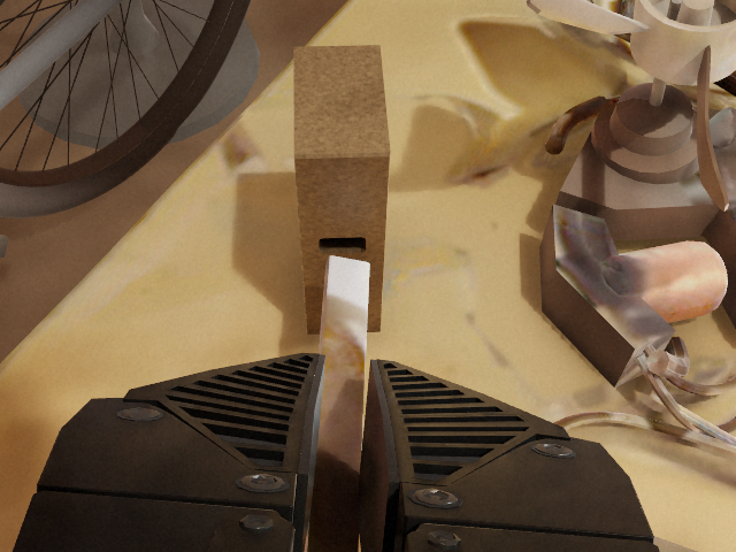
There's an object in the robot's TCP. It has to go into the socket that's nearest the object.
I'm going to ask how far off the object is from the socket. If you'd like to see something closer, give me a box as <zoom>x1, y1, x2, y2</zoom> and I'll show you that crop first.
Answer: <zoom>240, 200, 470, 430</zoom>
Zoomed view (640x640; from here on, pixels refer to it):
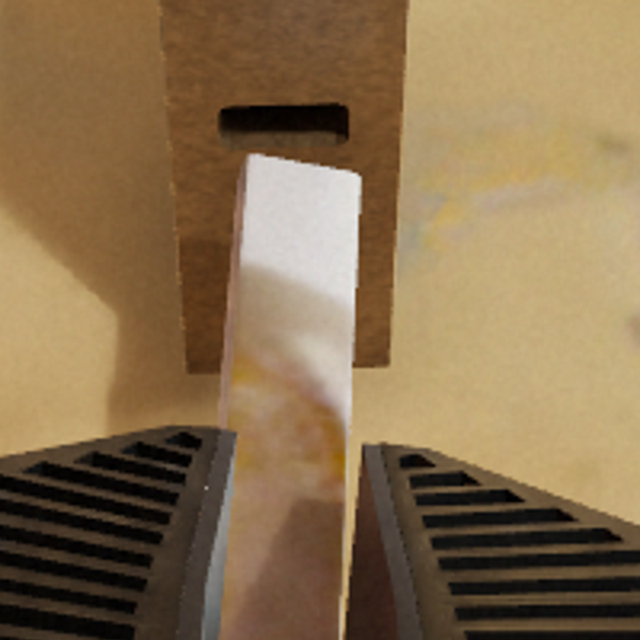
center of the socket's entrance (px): (283, 126)
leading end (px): (298, 179)
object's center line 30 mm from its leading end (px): (279, 507)
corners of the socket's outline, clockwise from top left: (216, 106), (350, 102), (349, 146), (218, 150)
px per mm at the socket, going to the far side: 7.7
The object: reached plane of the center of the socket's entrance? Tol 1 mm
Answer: no
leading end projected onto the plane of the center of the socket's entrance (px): (295, 109)
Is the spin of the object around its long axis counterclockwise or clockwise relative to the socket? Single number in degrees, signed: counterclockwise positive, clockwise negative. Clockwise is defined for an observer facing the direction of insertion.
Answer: -13
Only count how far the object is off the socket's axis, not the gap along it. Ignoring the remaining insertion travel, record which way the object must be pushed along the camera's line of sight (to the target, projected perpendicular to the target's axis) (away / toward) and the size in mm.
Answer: Away, 2.2 mm
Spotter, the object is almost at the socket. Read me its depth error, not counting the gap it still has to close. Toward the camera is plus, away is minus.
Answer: +2.2 mm
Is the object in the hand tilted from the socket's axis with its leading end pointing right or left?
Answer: right
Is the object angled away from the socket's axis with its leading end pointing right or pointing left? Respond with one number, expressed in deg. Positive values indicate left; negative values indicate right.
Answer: -5
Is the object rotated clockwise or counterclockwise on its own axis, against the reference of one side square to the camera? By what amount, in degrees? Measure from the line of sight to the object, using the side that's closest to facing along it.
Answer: clockwise, 10 degrees
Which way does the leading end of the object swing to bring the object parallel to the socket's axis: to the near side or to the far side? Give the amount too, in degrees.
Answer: near side, 1 degree
